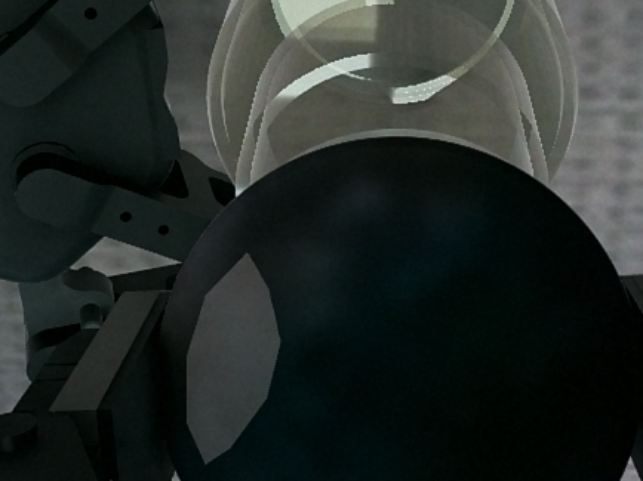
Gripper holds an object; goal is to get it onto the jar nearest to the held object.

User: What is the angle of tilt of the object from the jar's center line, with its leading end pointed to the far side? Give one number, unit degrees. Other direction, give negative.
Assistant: 26

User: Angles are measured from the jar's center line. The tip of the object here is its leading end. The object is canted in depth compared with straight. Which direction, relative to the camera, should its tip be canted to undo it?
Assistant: Toward the camera

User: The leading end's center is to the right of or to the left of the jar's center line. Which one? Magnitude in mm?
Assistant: Right, 0.9 mm

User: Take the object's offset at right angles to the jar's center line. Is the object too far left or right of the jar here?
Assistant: right

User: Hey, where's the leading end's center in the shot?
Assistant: (397, 331)

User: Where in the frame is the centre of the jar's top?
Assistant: (391, 195)

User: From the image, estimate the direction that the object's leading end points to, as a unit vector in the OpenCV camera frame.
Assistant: [0.03, -0.03, 1.00]

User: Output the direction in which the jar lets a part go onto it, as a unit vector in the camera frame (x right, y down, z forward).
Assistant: [0.02, -0.47, 0.88]

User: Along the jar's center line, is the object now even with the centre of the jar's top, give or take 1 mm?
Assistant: No

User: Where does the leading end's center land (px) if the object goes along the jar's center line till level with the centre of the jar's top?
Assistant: (396, 197)

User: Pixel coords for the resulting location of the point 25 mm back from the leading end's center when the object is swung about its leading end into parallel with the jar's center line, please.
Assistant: (398, 455)

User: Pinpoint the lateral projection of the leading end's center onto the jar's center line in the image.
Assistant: (391, 329)
